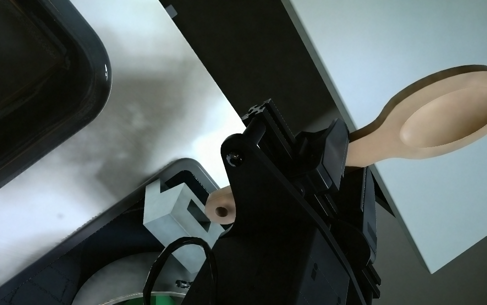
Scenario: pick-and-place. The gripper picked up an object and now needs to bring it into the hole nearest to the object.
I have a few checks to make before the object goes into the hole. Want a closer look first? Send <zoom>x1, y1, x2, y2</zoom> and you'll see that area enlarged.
<zoom>160, 170, 260, 270</zoom>
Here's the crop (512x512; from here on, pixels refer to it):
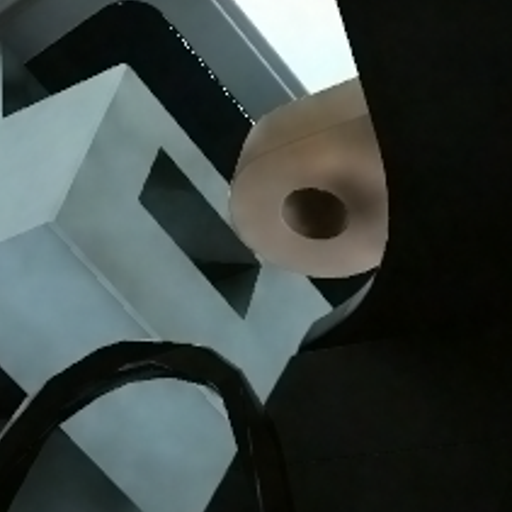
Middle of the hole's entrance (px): (202,233)
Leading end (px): (252,218)
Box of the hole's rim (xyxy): [137, 145, 262, 321]
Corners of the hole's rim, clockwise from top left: (160,145), (262,264), (244,321), (137,200)
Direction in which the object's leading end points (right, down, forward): [-0.83, 0.40, 0.39]
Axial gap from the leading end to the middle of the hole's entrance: 8 mm
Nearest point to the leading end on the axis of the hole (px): (260,210)
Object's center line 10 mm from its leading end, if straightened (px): (324,190)
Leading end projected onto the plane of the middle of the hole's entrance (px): (194,241)
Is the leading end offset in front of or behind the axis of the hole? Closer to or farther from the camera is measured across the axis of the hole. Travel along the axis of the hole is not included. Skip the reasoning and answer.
In front
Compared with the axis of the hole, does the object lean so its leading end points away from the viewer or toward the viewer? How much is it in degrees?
0°
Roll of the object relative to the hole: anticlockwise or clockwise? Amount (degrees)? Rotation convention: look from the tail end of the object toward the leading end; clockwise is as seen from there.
0°
